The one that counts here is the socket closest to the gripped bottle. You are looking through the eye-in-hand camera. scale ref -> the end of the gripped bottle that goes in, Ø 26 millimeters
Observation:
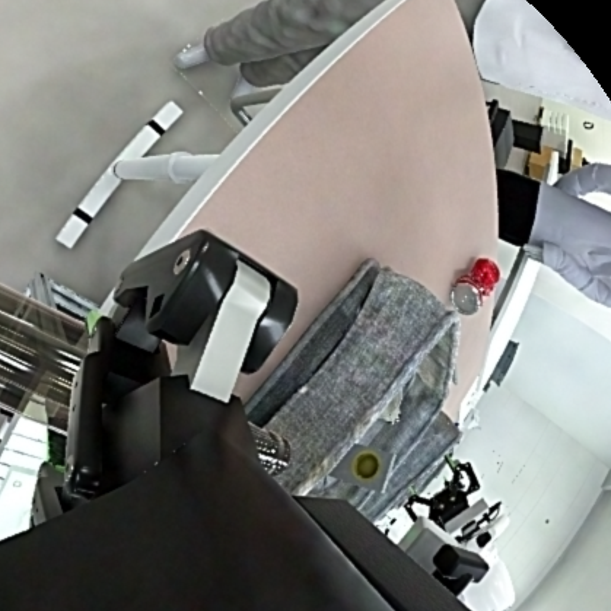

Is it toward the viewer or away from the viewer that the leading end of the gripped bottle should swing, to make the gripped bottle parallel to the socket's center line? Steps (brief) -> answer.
If it were straight, the gripped bottle would be seen about 30° from end-on
It's seen about 52° from end-on
Its rear end leans 52 - 30 = 22° away from the viewer, so its leading end points toward the viewer
So: away

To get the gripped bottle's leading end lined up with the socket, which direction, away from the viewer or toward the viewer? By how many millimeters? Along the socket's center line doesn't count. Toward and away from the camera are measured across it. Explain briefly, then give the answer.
Leading end at (278, 457), socket at (366, 465)
Gap along the axis ≈ 199.8 mm
Pushed straight in, it lands at (364, 472)
Its miss has a component of 0.0 px away from the viewer
Scale that way ≈ 0.83 px/mm
Offset = 0.0 / 0.83 = 0.0 mm
So: 0.0 mm

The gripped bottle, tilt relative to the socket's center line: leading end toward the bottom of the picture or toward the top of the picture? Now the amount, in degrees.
down, 5°
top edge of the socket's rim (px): (369, 453)
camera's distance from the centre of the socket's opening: 39.1 cm
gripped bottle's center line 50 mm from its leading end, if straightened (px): (227, 447)
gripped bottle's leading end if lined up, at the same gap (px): (281, 446)
